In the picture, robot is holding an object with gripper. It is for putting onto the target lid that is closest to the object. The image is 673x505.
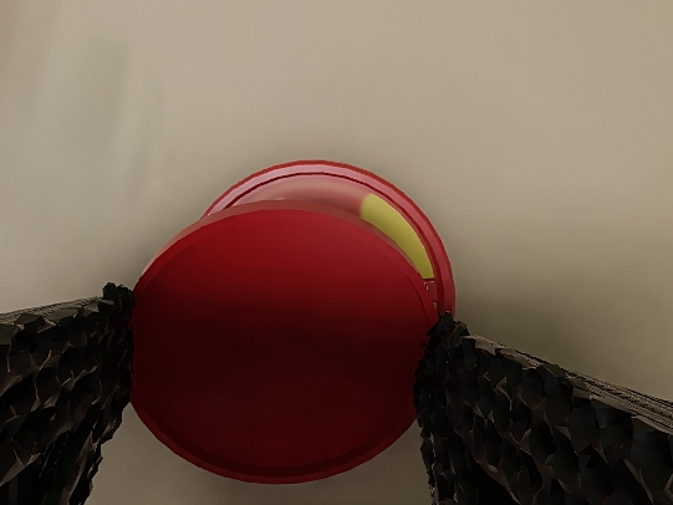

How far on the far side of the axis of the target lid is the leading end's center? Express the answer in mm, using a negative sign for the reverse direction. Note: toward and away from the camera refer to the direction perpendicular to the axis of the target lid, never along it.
5
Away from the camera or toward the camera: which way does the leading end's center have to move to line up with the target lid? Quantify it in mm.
Toward, 5 mm
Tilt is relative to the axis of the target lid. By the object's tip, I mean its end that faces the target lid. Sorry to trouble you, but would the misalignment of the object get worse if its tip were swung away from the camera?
No
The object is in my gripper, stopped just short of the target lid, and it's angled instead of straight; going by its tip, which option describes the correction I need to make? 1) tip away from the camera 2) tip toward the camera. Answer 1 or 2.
1
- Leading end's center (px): [282, 340]
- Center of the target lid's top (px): [313, 301]
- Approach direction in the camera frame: [0.06, -0.03, 1.00]
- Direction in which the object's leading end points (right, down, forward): [-0.05, -0.29, 0.96]
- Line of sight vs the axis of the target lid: 18 deg
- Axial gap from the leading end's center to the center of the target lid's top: 8 mm
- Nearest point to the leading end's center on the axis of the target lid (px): [309, 317]
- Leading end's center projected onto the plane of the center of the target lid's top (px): [287, 323]
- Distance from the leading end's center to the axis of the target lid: 6 mm
